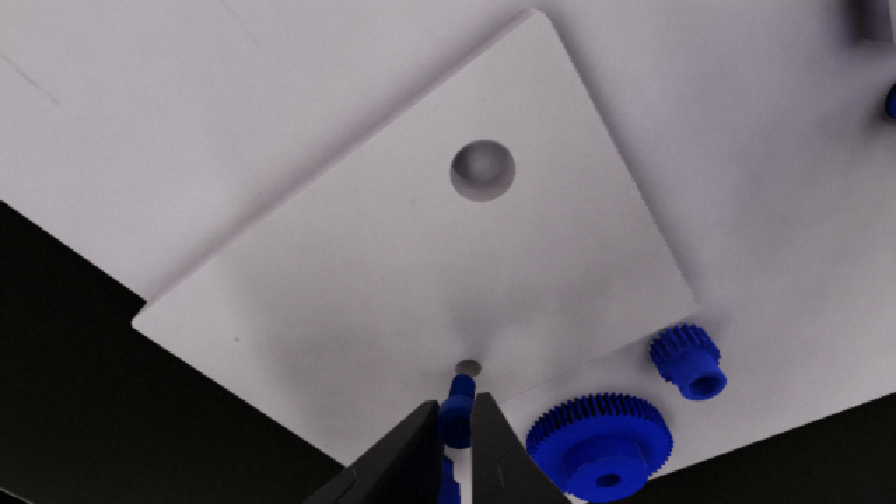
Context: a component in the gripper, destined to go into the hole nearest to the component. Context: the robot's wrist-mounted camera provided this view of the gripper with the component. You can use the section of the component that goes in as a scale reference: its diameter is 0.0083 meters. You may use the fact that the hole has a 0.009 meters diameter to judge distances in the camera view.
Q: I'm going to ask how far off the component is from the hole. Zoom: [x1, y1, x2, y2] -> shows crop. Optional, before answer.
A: [350, 320, 520, 490]
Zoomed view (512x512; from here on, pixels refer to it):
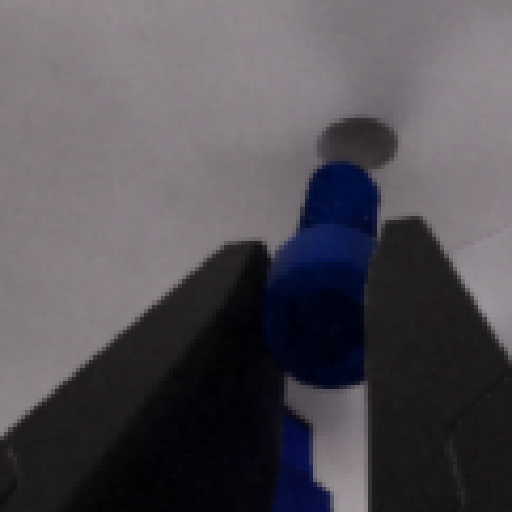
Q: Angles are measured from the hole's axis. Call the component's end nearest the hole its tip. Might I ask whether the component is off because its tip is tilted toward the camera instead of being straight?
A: No
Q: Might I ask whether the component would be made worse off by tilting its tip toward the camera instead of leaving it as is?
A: No
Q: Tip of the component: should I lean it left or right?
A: Left.
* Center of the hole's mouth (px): (357, 147)
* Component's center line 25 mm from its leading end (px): (328, 308)
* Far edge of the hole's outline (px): (359, 174)
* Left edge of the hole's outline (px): (317, 150)
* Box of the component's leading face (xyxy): [306, 160, 379, 229]
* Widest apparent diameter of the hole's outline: 79 px
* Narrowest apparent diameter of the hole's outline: 54 px
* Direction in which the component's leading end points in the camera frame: [0.09, -0.13, 0.99]
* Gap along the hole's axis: 6.6 mm
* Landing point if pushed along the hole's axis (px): (340, 149)
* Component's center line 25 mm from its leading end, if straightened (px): (356, 402)
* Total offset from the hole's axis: 2.0 mm
